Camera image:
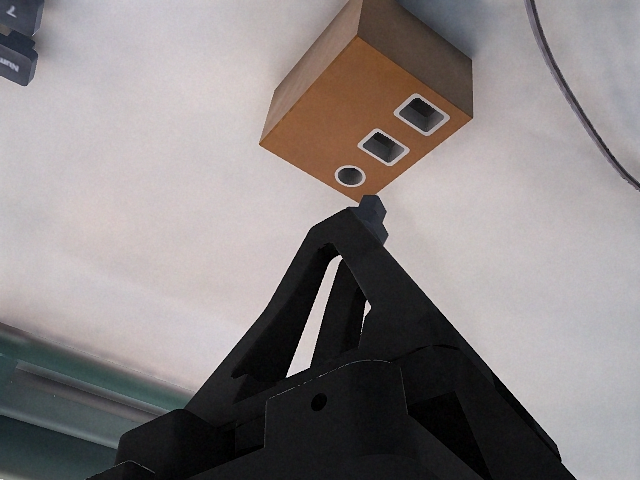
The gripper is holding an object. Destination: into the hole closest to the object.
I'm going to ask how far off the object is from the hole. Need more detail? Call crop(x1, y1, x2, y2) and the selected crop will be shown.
crop(280, 90, 430, 240)
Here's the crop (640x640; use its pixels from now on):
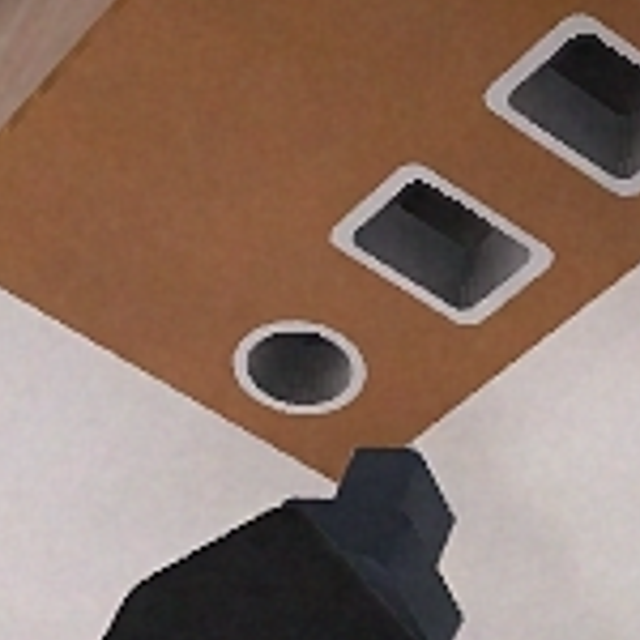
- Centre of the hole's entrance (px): (441,247)
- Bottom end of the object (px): (404,485)
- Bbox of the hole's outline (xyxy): [345, 175, 538, 314]
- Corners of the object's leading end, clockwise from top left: (349,446), (418,447), (459,524), (392,522)
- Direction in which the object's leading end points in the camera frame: [0.36, -0.80, 0.47]
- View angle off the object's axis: 56 degrees
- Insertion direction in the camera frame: [0.14, -0.79, 0.60]
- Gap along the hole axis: 20.2 mm
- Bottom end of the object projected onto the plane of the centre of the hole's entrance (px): (427,288)
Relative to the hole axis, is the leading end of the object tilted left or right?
Right
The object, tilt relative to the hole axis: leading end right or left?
Right
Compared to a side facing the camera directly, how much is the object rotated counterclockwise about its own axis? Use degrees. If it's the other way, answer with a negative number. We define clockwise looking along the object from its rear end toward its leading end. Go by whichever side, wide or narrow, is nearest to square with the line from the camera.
34
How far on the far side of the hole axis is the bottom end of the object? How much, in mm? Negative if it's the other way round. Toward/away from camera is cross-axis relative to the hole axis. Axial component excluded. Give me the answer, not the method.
4.5
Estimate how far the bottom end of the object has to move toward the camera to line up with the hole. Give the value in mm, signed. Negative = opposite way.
4.5
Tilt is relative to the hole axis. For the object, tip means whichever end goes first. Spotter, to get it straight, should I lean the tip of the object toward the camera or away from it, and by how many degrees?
Away from the camera, 6°
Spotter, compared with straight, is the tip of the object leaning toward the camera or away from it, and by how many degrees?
Toward the camera, 6°
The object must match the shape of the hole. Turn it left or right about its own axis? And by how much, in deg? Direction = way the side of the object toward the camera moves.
31 degrees left
